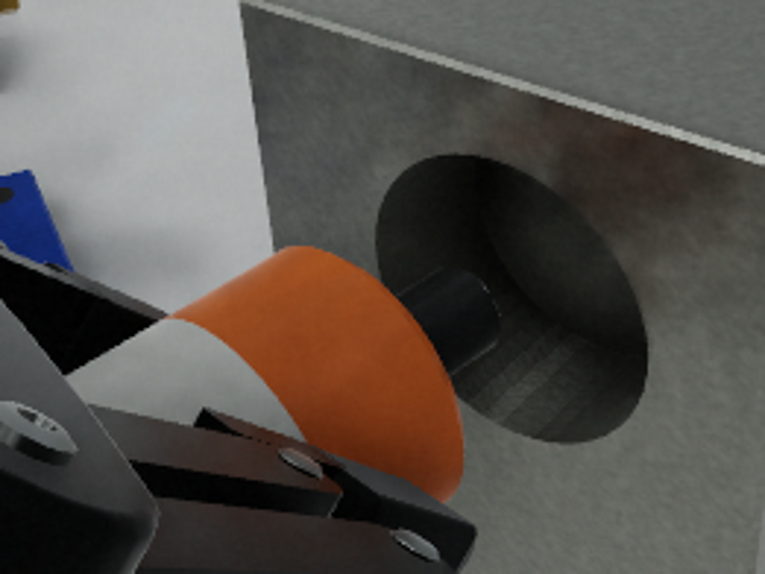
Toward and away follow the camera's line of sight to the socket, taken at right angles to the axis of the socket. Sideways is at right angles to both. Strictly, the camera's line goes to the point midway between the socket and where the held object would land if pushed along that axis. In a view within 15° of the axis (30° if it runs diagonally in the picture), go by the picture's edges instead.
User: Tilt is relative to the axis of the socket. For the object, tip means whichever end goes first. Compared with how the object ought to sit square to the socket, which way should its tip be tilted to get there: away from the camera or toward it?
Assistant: Away from the camera
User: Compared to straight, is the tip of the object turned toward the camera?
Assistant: Yes
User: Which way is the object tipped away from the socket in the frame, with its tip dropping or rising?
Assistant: dropping
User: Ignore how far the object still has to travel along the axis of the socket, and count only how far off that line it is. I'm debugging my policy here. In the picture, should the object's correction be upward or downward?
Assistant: Downward
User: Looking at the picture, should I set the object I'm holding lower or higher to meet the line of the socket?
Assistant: lower
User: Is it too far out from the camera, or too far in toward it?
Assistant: Too far in toward the camera, 2 mm.
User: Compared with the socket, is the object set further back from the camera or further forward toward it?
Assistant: Further forward
